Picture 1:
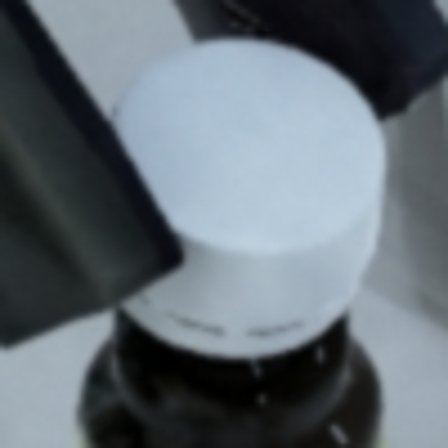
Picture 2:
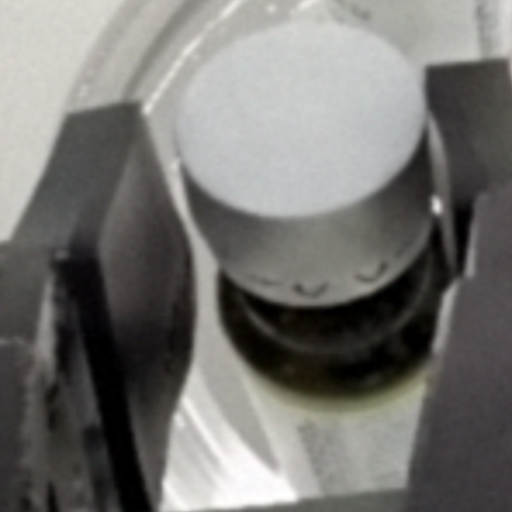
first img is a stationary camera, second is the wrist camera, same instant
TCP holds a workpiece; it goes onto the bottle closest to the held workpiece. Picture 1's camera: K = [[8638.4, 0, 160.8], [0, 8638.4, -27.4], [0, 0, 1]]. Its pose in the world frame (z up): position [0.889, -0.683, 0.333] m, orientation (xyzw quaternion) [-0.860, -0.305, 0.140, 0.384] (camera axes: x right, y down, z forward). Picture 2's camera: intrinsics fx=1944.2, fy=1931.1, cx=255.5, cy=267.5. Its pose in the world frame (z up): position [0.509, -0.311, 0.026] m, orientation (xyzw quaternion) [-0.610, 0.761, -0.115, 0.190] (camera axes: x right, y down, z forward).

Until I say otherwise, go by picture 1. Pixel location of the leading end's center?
(227, 252)
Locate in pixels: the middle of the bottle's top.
(230, 315)
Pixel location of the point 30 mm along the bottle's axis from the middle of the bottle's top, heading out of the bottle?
(230, 28)
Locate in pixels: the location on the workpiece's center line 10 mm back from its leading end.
(243, 171)
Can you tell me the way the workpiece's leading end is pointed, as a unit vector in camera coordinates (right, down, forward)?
[-0.11, 0.64, 0.76]
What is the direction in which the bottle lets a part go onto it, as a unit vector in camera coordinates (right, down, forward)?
[0.01, 0.75, 0.67]
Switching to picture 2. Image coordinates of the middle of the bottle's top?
(326, 239)
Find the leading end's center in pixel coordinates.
(318, 210)
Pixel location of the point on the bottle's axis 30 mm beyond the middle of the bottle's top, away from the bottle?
(281, 78)
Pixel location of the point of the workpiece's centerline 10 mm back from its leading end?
(304, 140)
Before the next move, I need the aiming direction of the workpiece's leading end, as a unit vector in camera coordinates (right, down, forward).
[0.15, 0.57, 0.81]
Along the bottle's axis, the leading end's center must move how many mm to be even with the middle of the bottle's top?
7 mm
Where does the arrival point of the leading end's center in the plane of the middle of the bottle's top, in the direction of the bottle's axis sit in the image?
(327, 241)
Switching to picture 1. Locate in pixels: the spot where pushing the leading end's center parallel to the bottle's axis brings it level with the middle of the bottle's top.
(228, 314)
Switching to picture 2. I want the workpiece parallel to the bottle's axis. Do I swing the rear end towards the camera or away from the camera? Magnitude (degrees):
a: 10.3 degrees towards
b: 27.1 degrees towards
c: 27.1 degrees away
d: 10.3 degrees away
a
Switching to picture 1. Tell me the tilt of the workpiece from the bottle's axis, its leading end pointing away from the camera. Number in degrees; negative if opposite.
8.1
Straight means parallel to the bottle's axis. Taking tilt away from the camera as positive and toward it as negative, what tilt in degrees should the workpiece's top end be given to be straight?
+8.1°
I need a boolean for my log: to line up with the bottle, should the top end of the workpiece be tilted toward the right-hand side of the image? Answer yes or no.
no
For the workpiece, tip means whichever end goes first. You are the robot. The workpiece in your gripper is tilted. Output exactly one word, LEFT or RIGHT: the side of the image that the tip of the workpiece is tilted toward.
LEFT
